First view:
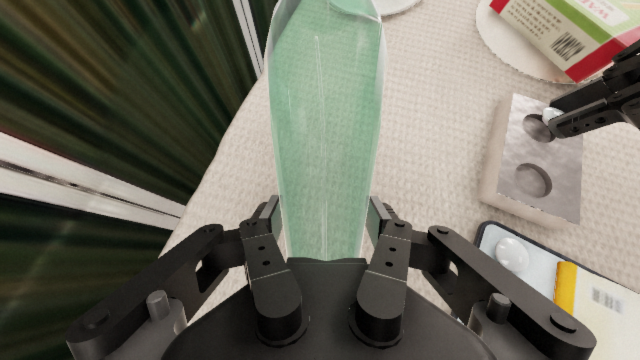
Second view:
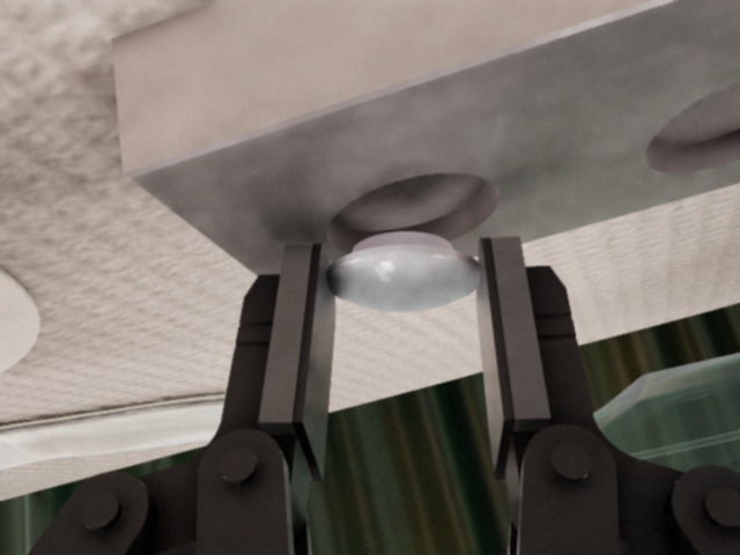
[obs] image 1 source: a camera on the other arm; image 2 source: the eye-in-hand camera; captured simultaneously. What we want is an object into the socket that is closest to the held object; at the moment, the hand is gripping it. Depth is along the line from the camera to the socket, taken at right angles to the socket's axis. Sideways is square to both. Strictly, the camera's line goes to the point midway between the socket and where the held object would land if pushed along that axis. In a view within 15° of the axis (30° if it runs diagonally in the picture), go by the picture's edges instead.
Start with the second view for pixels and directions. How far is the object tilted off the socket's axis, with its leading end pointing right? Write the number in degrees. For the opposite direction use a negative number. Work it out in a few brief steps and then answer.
Leading end at (402, 252)
10 mm back along its center line: (404, 302)
If it were straight, that would be at (414, 301)
The difference has a component of 10.0 px left
At about 5.4 px/mm, that's 10.0 / 5.4 = 1.9 mm
Its rear end leans asin(1.9 / 10) = 11° that way, so its leading end points right
So: 11
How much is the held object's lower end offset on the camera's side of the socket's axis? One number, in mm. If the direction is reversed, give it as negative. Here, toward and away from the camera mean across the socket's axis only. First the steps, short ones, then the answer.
The second view: leading end at (402, 252), socket at (413, 219)
The first view: leading end at (551, 122), socket at (539, 127)
Let g be the gap along the axis, d the offset away from the second view's camera, and s the offset to the right in the second view
s ≈ -3.6 mm
In the second view it looks 5.6 mm out along the axis: 0.91 g + 0.41 d + 0.01 s = 5.6
In the first view it looks 1.4 mm across the axis (down is positive): -0.85 d + 0.52 s = 1.4
Solving: g = 7.9 mm, d = -3.8 mm
So: 3.8
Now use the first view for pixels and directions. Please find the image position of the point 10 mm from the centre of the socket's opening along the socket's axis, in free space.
(548, 122)
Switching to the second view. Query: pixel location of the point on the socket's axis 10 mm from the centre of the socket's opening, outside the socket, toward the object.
(424, 264)
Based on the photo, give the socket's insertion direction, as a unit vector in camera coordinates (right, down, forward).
[-0.20, -0.92, 0.35]
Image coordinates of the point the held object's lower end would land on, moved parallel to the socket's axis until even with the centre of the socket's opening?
(393, 215)
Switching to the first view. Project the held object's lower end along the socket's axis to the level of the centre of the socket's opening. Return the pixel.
(543, 126)
